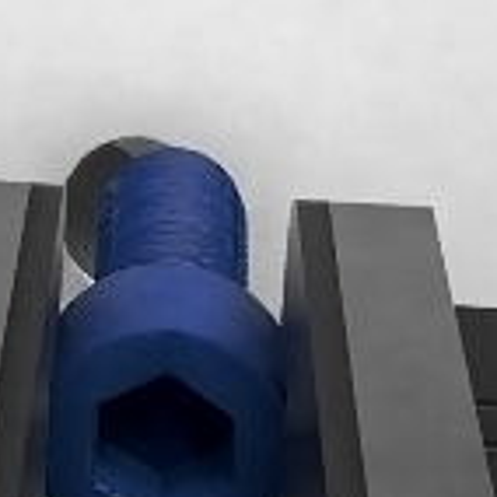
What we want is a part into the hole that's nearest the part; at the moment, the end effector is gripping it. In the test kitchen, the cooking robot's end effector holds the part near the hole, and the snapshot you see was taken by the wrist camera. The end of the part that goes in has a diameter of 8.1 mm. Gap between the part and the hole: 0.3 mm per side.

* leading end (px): (173, 215)
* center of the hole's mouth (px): (134, 215)
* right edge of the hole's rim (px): (208, 214)
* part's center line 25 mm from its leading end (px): (164, 419)
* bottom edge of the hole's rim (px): (134, 292)
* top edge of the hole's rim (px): (134, 139)
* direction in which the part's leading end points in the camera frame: [0.03, -0.32, 0.95]
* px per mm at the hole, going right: 16.4
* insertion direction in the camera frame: [-0.22, 0.04, 0.97]
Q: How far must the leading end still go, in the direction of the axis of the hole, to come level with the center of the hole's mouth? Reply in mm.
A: Hard to tell from nearly end-on: roughly 0 to 20 mm. A side view would help.
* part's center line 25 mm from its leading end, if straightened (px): (296, 231)
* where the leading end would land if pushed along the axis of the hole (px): (135, 209)
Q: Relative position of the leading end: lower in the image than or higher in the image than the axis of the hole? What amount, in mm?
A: higher, 0.3 mm
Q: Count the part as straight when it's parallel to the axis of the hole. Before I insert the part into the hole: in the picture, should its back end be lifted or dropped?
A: Lifted
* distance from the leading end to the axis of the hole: 0.3 mm
